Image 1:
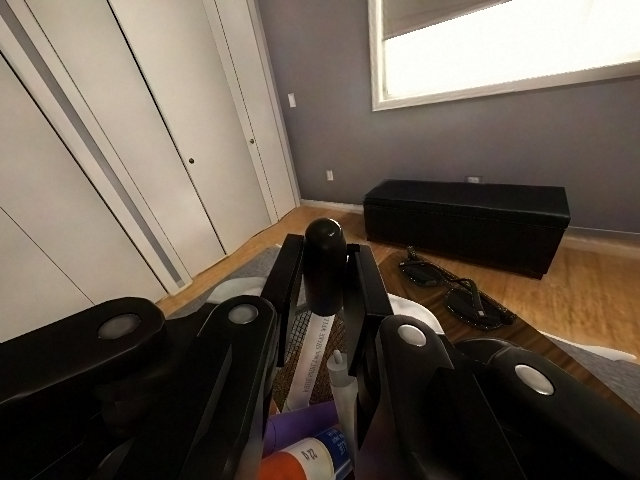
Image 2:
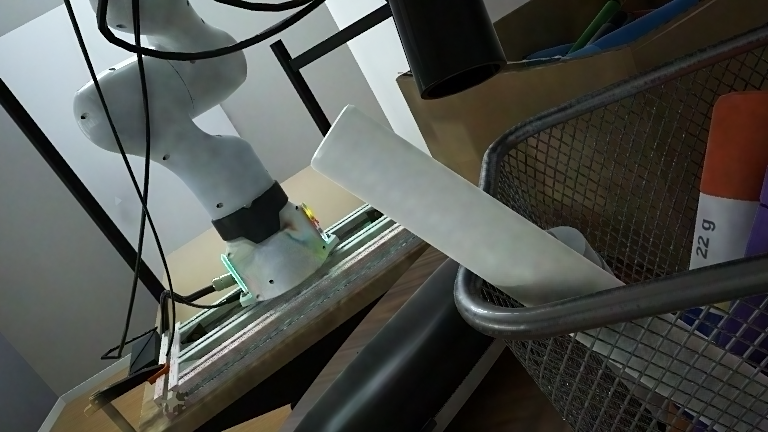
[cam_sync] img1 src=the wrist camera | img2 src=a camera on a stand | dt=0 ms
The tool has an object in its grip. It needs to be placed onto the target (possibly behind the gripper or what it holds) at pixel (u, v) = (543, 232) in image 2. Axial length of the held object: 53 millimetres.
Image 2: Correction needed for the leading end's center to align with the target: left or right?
right
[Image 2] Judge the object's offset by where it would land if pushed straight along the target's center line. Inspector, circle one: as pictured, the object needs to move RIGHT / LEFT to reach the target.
Right
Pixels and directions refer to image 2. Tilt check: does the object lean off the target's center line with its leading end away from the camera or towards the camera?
towards
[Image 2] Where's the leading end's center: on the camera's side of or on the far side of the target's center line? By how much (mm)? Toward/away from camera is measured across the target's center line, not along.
camera's side, 0.6 mm
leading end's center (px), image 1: (325,298)
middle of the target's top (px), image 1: (336,351)
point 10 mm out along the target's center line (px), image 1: (332,340)
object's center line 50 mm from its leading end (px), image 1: (324,232)
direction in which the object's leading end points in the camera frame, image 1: [0.02, 0.61, 0.79]
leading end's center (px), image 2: (463,81)
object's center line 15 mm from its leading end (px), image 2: (438,13)
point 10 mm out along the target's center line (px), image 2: (527,195)
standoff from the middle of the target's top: 39.4 mm
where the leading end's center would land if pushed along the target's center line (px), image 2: (533,237)
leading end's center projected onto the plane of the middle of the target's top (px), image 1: (339,348)
